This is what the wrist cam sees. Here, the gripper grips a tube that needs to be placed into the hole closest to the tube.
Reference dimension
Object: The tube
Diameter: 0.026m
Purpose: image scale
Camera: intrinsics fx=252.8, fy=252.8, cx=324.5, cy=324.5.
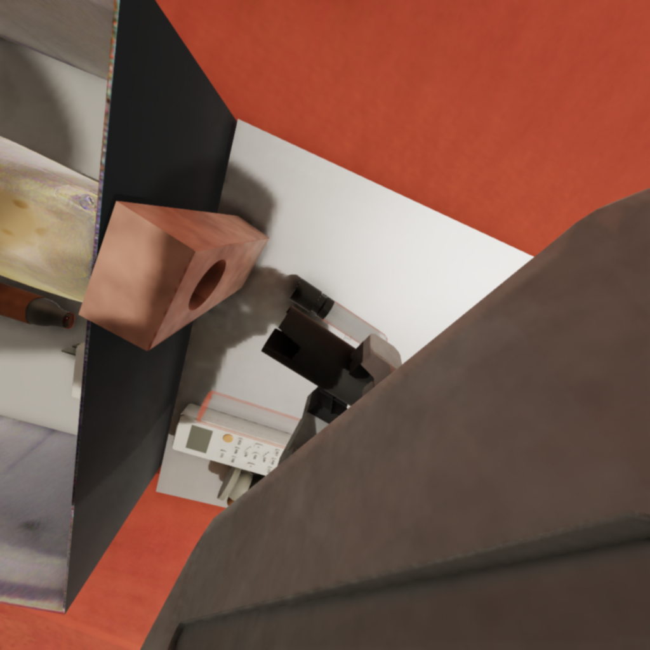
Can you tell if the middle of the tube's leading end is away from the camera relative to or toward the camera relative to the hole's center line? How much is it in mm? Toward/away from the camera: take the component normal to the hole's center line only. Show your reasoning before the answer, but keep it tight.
Leading end at (276, 328), hole at (208, 285)
Gap along the axis ≈ 37.1 mm
Pushed straight in, it lands at (205, 284)
Its miss has a component of 2.6 px toward the camera
Scale that way ≈ 0.62 px/mm
Offset = 2.6 / 0.62 = 4.2 mm
So: Toward, 4.2 mm
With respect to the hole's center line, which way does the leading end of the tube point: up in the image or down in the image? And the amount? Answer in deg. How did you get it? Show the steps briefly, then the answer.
Leading end at (276, 328)
50 mm back along its center line: (358, 381)
If it were straight, that would be at (360, 379)
The difference has a component of 2.3 px down in the image
At about 1.95 px/mm, that's 2.3 / 1.95 = 1.2 mm
Its back end leans asin(1.2 / 50) = 1° that way, so its leading end points up in the image
So: Up, 1°
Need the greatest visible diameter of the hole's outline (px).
61 px
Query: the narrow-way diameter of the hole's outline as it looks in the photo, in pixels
17 px
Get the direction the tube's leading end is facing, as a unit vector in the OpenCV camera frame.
[-0.81, -0.55, -0.19]
